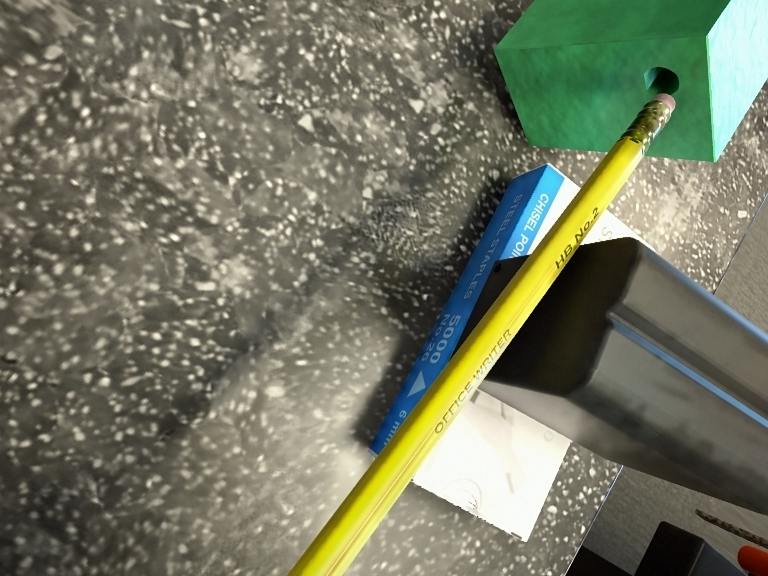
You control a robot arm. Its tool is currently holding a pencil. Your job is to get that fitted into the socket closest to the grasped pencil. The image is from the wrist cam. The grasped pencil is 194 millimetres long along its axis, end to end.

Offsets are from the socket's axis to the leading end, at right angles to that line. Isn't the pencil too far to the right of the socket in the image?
Yes
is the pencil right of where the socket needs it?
yes
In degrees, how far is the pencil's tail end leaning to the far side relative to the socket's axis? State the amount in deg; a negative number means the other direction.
-5
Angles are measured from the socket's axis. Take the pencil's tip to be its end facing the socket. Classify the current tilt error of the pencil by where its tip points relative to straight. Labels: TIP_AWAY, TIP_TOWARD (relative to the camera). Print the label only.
TIP_AWAY
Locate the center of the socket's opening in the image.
[660, 82]
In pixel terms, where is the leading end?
[664, 102]
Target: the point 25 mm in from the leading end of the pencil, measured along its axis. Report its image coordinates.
[620, 160]
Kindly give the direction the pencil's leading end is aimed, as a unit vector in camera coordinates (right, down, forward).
[0.62, -0.71, 0.33]
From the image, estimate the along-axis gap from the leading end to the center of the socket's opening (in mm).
5.2
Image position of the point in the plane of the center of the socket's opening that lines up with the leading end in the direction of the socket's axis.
[672, 89]
